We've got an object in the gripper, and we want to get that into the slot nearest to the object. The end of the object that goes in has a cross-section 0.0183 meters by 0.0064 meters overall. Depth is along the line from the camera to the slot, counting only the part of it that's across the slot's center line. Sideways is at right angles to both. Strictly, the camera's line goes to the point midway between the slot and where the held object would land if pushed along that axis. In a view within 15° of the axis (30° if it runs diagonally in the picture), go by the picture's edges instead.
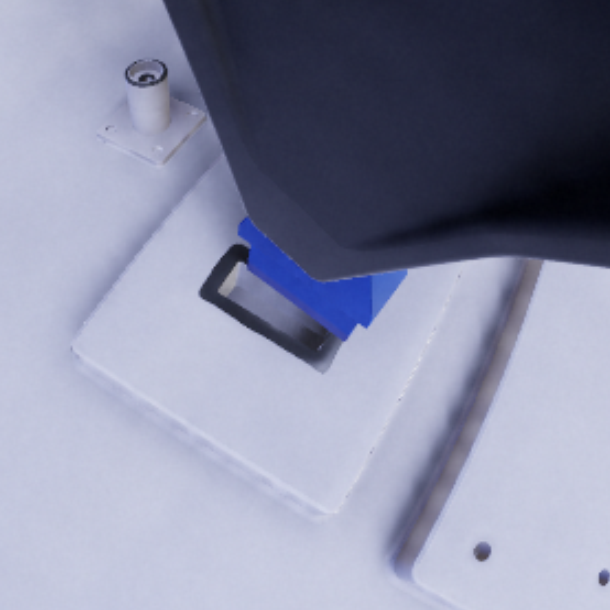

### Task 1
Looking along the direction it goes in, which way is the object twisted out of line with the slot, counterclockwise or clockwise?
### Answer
It's twisted 7° clockwise out of line.
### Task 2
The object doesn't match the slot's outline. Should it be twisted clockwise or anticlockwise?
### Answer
anticlockwise
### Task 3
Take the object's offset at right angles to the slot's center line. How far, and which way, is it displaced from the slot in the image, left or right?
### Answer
3.4 mm right
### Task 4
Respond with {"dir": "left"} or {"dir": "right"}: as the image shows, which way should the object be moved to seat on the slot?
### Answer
{"dir": "left"}
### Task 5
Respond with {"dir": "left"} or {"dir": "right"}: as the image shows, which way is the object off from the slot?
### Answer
{"dir": "right"}
